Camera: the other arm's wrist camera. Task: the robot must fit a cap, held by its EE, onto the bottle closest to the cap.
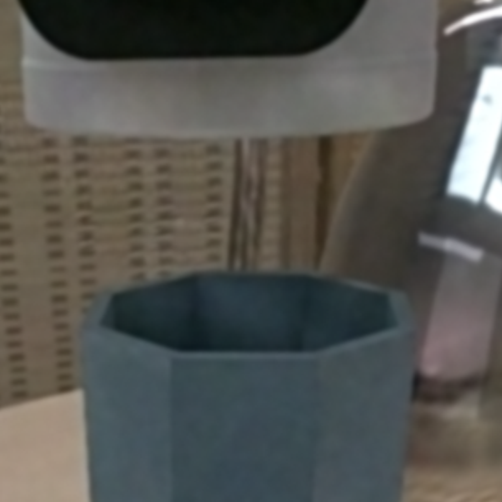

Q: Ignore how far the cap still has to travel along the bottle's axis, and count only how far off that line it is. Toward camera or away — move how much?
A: 9.1 mm toward the camera.
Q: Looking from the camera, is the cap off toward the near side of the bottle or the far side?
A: Far side
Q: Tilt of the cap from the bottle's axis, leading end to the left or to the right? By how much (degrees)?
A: 0°
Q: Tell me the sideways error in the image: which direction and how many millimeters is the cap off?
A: Left, 1.9 mm
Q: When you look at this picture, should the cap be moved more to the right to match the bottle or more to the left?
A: right
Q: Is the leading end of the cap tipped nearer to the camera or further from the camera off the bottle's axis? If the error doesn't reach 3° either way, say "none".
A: none
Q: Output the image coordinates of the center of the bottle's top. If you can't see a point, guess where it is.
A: (248, 309)
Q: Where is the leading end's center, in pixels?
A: (227, 115)
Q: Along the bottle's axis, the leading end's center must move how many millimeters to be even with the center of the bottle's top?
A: 12.6 mm
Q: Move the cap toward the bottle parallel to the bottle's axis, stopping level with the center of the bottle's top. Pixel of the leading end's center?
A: (226, 280)
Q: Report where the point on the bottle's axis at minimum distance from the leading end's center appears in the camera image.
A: (251, 131)
